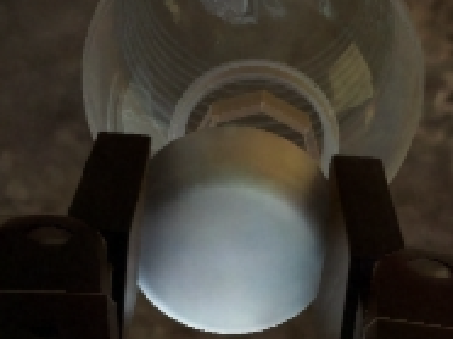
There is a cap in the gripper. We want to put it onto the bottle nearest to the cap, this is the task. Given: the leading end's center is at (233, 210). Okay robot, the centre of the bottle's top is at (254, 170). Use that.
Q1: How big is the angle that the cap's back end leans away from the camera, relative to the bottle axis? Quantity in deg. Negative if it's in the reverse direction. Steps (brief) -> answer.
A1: If it were straight, the cap would be seen about 20° from end-on
It's seen about 35° from end-on
Its back end leans 35 - 20 = 15° farther from the camera, so its leading end points closer to the camera
=> 15
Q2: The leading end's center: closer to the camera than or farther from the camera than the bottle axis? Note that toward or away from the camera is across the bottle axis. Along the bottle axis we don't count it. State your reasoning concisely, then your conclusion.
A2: Leading end at (233, 210), bottle at (254, 170)
Gap along the axis ≈ 31.0 mm
Pushed straight on, it lands at (236, 141)
Its miss has a component of 28.4 px closer to the camera
Scale that way ≈ 6.17 px/mm
Offset = 28.4 / 6.17 = 4.6 mm
=> Closer
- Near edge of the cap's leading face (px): (234, 124)
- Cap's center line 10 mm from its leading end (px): (230, 255)
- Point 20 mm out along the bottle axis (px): (254, 214)
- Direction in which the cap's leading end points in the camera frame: [-0.03, -0.54, 0.84]
